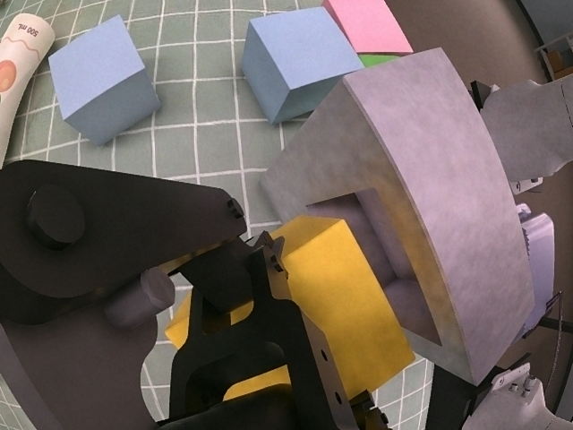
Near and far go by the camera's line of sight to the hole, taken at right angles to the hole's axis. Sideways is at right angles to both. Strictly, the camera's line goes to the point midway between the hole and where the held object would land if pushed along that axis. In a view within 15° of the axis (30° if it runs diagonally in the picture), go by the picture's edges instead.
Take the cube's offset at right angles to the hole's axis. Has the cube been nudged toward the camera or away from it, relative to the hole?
Away from it
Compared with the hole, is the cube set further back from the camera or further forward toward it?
Further back
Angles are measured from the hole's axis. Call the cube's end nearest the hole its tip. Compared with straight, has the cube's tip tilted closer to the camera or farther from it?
Closer to the camera.
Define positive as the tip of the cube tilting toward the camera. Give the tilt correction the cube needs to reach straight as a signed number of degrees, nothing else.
-6
